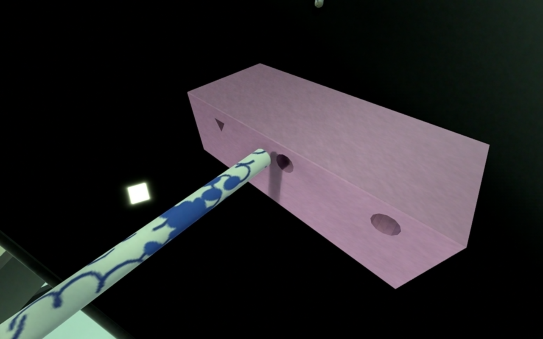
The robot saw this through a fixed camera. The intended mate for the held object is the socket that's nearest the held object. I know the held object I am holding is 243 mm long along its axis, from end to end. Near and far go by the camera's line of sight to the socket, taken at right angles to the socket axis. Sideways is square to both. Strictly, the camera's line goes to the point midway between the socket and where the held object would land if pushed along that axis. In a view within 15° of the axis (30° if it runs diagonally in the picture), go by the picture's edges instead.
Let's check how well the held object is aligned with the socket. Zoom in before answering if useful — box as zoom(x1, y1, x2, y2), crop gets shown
zoom(190, 80, 320, 210)
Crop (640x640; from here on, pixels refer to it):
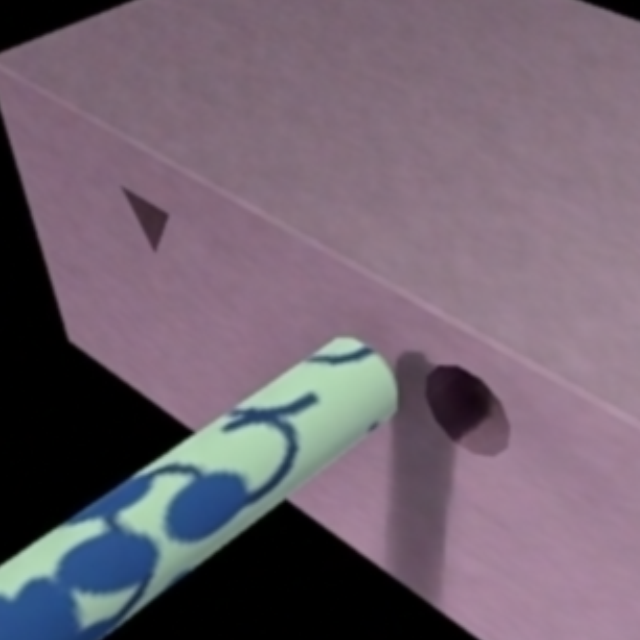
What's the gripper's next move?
Shift the held object 7 mm down in the image and 3 mm farther from the camera. Then push it straight in.
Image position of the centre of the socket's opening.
[466, 411]
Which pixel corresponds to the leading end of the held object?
[370, 373]
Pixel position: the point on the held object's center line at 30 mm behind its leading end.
[24, 623]
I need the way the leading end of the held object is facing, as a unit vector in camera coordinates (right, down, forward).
[0.68, -0.53, 0.51]
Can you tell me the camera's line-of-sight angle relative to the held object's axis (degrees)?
59°
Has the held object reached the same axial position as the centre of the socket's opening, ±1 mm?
no
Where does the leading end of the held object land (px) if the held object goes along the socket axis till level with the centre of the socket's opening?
[428, 330]
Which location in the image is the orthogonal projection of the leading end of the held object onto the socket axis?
[411, 457]
